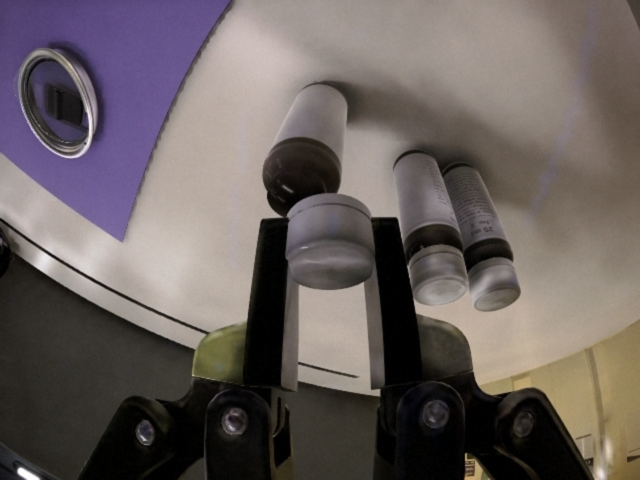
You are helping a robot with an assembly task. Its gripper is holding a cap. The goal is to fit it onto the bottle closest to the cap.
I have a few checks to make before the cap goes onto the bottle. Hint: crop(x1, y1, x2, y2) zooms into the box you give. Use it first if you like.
crop(210, 90, 440, 320)
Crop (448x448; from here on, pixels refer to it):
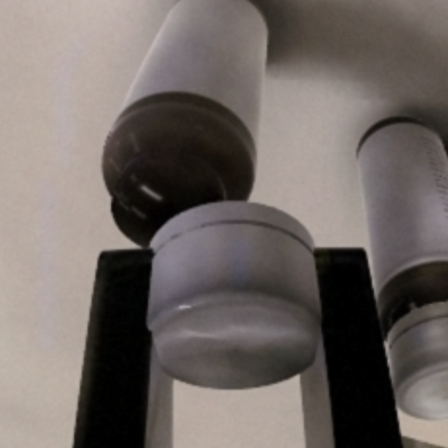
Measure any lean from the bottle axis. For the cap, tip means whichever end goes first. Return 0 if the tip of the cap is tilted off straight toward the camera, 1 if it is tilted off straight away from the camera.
0
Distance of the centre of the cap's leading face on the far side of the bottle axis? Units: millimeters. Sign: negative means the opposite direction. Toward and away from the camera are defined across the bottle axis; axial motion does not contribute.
-3
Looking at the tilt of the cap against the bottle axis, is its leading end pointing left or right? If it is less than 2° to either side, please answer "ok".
left
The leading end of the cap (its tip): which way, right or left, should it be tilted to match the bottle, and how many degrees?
Right, 7°
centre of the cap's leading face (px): (232, 259)
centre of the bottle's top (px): (165, 215)
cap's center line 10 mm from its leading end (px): (234, 325)
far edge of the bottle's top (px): (160, 253)
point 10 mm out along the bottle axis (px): (152, 267)
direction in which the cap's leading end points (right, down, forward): [-0.01, -0.80, 0.60]
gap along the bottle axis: 9 mm
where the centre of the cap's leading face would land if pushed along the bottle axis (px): (237, 215)
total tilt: 7°
